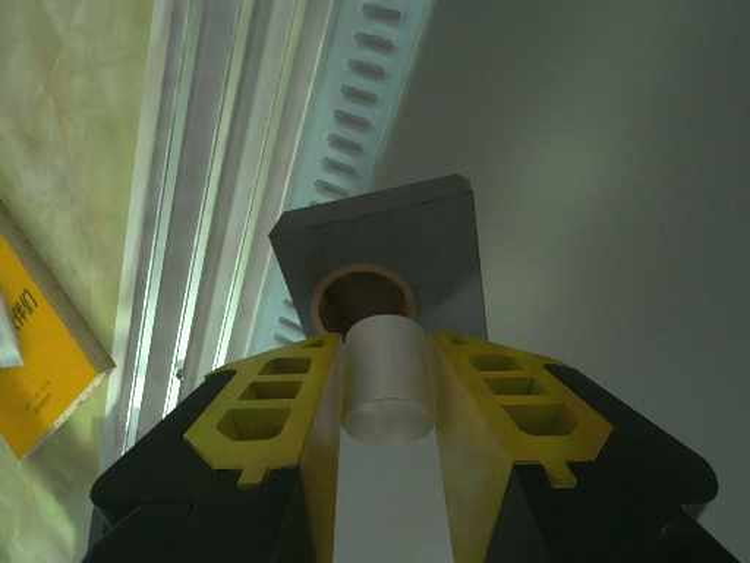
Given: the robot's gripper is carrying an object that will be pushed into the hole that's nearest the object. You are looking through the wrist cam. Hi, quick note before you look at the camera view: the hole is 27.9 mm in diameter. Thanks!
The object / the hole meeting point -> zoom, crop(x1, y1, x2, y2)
crop(200, 210, 480, 490)
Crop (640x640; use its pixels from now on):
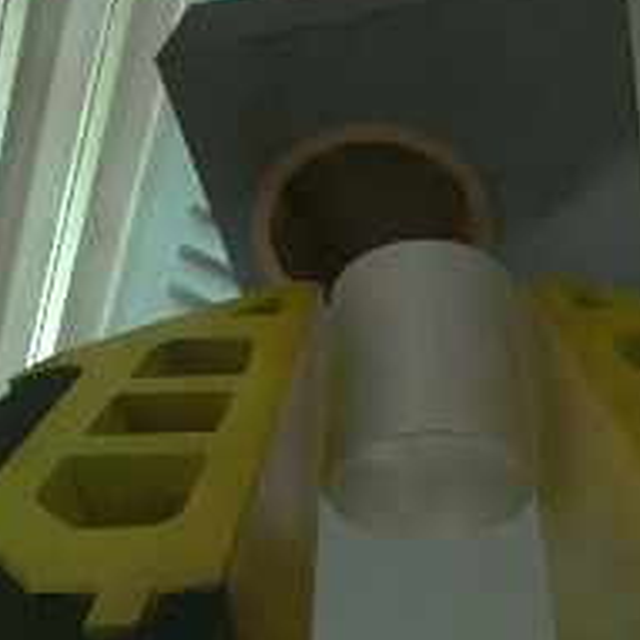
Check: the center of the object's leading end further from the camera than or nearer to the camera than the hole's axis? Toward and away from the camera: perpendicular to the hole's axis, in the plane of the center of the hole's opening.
further
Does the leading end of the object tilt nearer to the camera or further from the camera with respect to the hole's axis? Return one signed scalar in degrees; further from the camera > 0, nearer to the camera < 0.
-13.7
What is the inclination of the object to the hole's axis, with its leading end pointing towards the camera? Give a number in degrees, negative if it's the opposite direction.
+13.7
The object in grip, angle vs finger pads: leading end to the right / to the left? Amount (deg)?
0.6 degrees right
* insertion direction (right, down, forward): [-0.01, -0.46, 0.89]
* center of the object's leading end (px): (423, 304)
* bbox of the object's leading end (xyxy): [330, 240, 515, 359]
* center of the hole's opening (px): (372, 232)
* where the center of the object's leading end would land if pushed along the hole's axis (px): (420, 266)
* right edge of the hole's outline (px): (475, 231)
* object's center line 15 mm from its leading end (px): (427, 404)
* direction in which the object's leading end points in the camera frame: [-0.01, -0.66, 0.75]
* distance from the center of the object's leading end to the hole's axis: 8.6 mm
